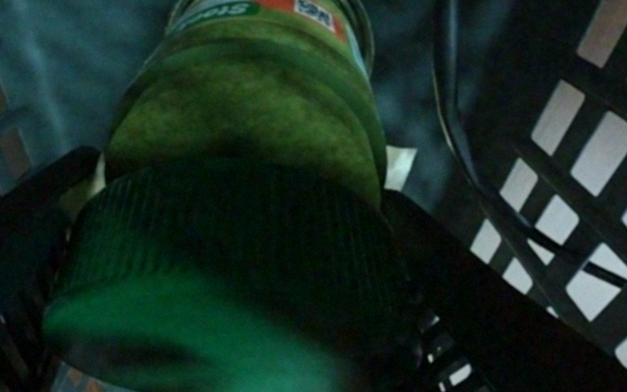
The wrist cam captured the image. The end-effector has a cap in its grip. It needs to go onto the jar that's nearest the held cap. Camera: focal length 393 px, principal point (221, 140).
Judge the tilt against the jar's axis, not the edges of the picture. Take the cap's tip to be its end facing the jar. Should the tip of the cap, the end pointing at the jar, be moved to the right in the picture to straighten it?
Yes
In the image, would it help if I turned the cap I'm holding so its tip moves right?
Yes
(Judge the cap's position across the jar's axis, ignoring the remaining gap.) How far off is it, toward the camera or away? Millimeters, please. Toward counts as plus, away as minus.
-9.4 mm
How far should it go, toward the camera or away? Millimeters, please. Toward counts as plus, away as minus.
+9.4 mm
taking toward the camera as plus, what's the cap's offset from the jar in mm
-9.4 mm
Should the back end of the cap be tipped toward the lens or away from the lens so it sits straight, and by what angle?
Toward the lens, 10°
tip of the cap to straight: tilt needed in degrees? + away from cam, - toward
+10°
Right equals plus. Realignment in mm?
-1.2 mm
